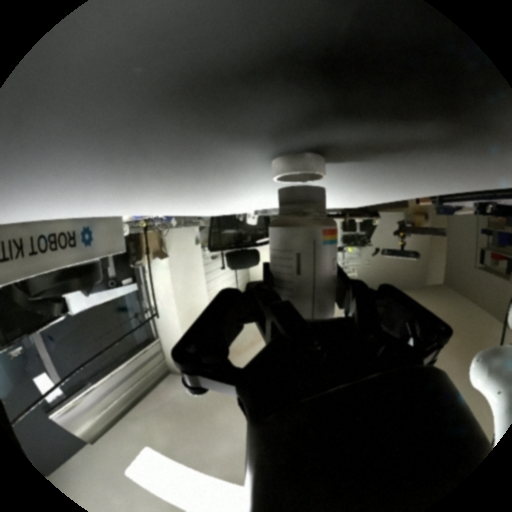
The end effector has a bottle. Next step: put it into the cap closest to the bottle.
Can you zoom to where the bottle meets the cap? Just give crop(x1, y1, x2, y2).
crop(190, 110, 430, 350)
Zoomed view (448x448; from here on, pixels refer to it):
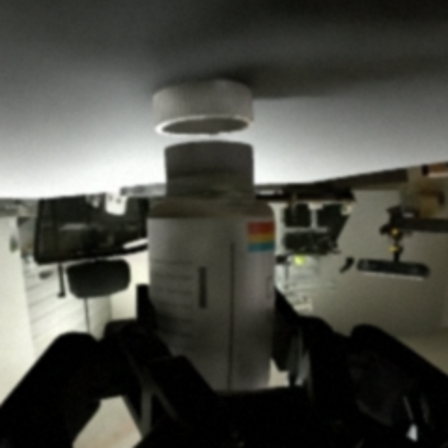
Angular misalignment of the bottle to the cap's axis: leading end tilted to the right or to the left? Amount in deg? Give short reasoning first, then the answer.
Leading end at (208, 148)
50 mm back along its center line: (211, 275)
If it were straight, that would be at (215, 275)
The difference has a component of 3.6 px to the left
At about 2.5 px/mm, that's 3.6 / 2.5 = 1.4 mm
Its back end leans asin(1.4 / 50) = 2° that way, so its leading end points to the right
=> right, 2°
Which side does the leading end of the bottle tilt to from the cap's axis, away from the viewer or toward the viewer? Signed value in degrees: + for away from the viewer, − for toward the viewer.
+1
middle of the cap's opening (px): (204, 127)
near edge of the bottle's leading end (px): (208, 140)
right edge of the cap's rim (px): (248, 125)
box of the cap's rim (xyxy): [161, 117, 248, 135]
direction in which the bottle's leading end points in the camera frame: [-0.04, -0.99, -0.14]
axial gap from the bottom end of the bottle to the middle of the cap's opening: 9.3 mm
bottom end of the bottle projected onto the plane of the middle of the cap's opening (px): (206, 125)
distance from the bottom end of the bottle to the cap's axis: 3.1 mm
